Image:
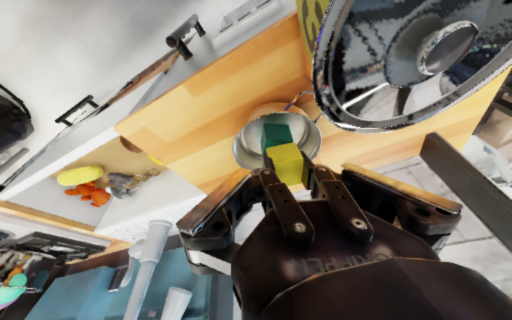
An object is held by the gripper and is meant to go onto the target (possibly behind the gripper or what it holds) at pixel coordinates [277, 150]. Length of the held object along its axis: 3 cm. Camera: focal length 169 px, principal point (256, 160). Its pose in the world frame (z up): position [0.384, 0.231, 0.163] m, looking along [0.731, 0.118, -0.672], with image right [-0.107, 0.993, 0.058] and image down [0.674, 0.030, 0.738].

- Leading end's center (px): (281, 156)
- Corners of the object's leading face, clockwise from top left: (265, 147), (294, 141), (296, 164), (270, 170)
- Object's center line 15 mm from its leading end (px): (284, 165)
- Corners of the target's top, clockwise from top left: (265, 139), (293, 140), (287, 159), (262, 159)
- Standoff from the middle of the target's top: 13.6 mm
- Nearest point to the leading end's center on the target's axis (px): (279, 159)
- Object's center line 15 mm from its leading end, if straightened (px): (284, 167)
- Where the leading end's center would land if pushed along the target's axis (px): (279, 147)

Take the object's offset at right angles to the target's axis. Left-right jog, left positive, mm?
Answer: 3.5 mm

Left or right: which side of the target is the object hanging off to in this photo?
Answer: right

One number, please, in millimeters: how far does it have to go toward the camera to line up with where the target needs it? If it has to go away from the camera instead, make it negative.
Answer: -3.3 mm

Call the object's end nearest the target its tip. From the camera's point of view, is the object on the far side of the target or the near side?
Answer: The near side

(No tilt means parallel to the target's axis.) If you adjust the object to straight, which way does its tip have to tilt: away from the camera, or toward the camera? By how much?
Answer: Toward the camera, 13 degrees

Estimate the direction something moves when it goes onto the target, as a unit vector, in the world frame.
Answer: [0.00, 0.00, -1.00]

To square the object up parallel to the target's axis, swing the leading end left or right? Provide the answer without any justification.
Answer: Right

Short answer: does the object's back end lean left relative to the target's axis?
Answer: No

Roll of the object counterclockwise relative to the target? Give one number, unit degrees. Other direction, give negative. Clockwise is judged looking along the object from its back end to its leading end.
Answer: 17

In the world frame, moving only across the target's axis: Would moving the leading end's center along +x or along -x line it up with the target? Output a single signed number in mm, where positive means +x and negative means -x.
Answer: 4.3

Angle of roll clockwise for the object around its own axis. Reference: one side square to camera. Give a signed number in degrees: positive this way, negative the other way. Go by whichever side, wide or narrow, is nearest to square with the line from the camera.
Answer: 9

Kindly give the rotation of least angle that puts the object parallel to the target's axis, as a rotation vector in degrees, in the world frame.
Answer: [-1, 14, 0]

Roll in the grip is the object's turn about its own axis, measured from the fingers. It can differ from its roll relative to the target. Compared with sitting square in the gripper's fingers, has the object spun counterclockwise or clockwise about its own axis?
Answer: Counterclockwise
